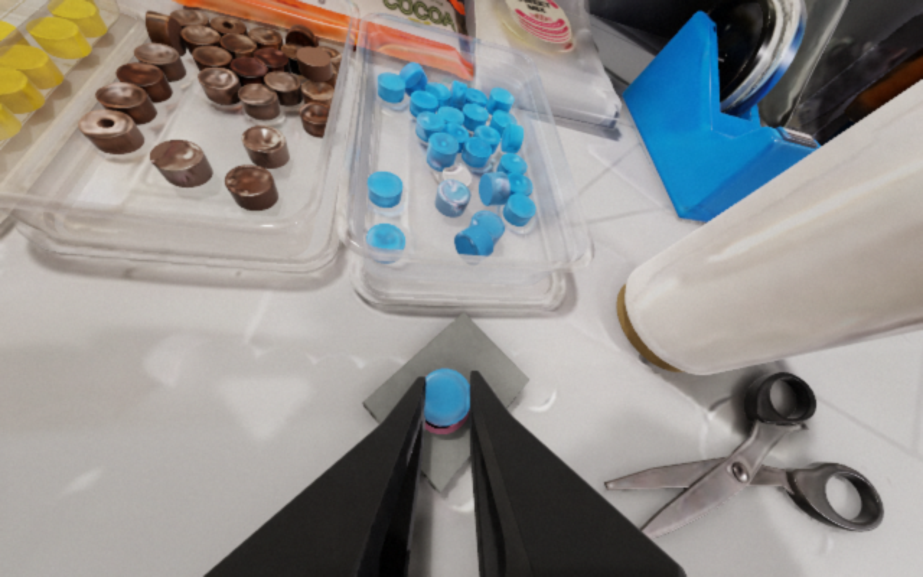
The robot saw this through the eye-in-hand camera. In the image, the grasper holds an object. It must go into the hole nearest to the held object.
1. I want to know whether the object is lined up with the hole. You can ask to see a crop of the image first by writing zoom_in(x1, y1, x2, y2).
zoom_in(390, 330, 540, 480)
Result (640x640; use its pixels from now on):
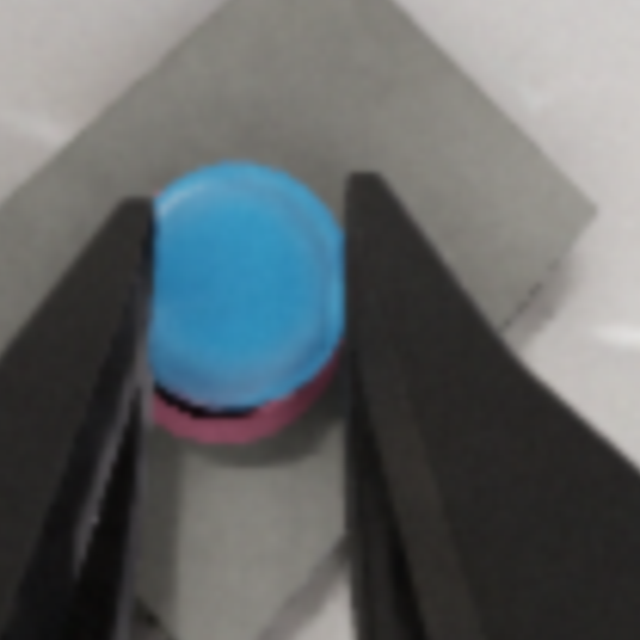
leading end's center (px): (227, 295)
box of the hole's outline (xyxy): [119, 193, 329, 420]
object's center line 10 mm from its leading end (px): (237, 281)
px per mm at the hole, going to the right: 10.5
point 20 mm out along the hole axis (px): (276, 274)
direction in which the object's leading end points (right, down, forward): [-0.14, 0.45, 0.88]
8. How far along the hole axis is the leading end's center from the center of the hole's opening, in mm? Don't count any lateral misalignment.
Unclear from nearly end-on: about 0 to 6 mm. A look from the side would help.
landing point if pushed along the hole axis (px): (221, 299)
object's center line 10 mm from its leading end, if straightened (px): (251, 281)
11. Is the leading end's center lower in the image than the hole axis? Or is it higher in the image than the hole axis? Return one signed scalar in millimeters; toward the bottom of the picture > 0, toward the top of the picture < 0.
-0.3
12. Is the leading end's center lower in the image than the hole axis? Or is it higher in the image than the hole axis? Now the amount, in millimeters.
0.3 mm higher
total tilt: 6.7 degrees
